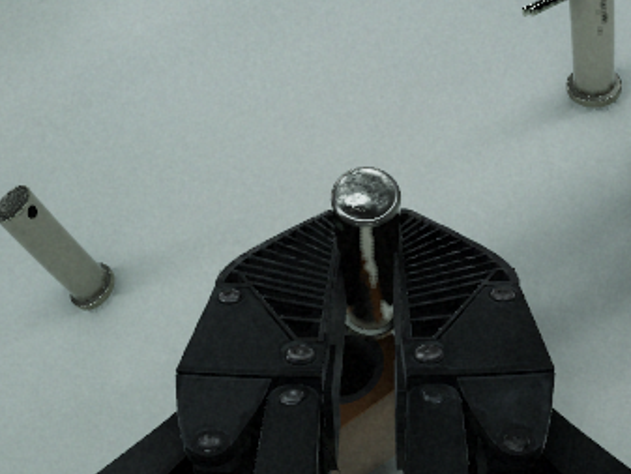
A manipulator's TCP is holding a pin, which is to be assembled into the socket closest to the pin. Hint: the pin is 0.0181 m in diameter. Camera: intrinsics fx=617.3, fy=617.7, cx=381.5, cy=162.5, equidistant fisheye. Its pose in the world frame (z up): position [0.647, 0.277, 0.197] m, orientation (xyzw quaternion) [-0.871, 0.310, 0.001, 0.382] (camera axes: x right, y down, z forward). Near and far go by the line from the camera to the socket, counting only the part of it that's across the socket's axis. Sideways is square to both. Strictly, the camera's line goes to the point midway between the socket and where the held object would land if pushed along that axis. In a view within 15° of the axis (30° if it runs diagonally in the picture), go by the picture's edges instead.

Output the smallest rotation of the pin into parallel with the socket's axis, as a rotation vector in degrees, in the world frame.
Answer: [-15, -6, 0]

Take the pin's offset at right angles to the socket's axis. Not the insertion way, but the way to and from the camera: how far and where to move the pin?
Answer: 6.7 mm closer to the camera

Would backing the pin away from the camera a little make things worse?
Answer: Yes

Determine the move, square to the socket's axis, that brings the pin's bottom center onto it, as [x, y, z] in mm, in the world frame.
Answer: [-15.5, -5.5, 0.0]

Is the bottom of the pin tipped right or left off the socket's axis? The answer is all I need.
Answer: Left

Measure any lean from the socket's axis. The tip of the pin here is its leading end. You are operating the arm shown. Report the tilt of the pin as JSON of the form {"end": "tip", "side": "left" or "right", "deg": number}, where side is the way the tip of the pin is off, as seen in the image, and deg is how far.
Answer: {"end": "tip", "side": "left", "deg": 8}

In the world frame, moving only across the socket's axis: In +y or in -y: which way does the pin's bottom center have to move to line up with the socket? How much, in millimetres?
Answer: -y, 5.5 mm

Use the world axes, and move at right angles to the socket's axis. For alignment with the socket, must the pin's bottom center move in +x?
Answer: No

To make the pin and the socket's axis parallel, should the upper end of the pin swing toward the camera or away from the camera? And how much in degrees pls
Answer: Away, 15°

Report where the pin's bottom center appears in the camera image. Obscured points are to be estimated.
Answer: [371, 311]

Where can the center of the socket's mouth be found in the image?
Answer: [342, 365]

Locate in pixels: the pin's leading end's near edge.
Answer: [386, 337]

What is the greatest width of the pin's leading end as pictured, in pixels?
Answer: 64 px

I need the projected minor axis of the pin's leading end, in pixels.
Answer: 59 px

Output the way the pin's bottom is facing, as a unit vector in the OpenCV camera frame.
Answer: [0.00, 0.57, 0.83]

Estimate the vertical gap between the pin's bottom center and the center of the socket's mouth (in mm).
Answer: 6.5 mm

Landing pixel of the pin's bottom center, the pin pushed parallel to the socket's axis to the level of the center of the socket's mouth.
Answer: [376, 321]

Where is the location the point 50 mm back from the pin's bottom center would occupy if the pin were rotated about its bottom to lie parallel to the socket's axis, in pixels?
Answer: [314, 202]

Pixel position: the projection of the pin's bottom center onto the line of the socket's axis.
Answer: [335, 355]
